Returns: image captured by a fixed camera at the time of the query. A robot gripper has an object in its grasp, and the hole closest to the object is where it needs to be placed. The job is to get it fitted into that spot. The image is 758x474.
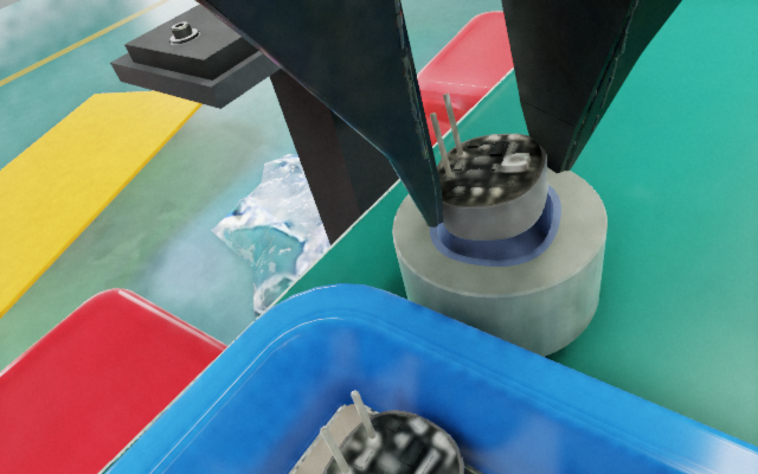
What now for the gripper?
Tilt the object's top 6° right and 2° towards the camera, pivoting on its bottom. Shift the object 0.6 mm away from the camera. Then guide it straight in.
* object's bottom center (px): [494, 204]
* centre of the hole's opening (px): [494, 215]
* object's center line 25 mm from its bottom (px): [474, 109]
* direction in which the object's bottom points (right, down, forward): [0.30, 0.74, 0.61]
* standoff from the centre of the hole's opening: 4.1 mm
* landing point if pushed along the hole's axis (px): [495, 217]
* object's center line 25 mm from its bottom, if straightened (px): [488, 109]
